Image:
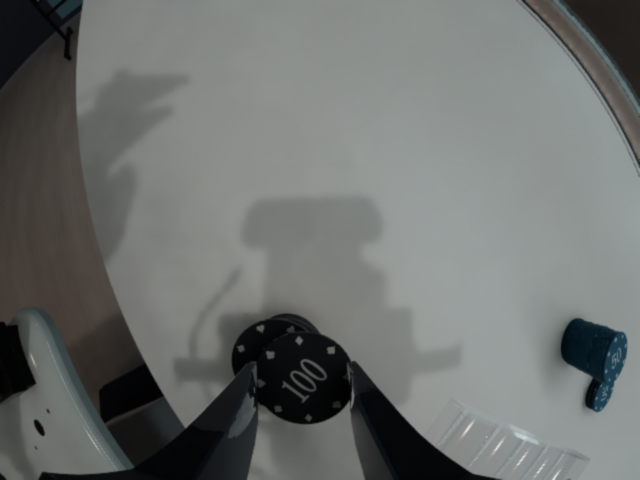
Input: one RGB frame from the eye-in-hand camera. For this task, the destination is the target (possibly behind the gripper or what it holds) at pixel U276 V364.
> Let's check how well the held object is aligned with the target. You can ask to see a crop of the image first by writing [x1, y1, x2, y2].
[160, 210, 430, 480]
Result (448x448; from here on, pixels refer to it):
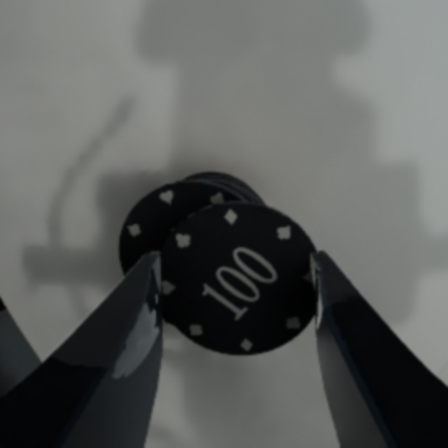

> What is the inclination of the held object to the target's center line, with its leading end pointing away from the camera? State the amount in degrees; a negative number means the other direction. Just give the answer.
1

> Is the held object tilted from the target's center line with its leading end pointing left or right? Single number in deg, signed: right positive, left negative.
1

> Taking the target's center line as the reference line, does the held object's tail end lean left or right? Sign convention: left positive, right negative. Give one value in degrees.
1

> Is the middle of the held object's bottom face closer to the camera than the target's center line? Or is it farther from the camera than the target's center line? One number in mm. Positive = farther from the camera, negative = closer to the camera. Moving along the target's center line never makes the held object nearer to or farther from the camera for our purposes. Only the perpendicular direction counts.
0.2

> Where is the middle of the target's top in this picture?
(193, 256)

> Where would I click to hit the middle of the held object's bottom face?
(239, 279)

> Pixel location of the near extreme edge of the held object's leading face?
(260, 203)

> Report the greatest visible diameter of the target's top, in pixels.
154

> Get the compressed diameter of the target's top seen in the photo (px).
140

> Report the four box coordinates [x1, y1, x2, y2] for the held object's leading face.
[158, 201, 321, 349]

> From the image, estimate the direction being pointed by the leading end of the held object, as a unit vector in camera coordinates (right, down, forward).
[-0.01, 0.15, 0.99]

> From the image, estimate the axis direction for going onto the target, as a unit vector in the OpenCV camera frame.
[-0.02, 0.14, 0.99]

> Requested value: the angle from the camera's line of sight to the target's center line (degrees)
19

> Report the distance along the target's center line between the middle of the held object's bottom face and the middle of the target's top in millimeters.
7.3 mm

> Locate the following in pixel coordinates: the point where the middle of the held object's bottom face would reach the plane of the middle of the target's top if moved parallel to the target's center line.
(240, 269)

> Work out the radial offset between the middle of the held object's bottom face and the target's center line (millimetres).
12.1
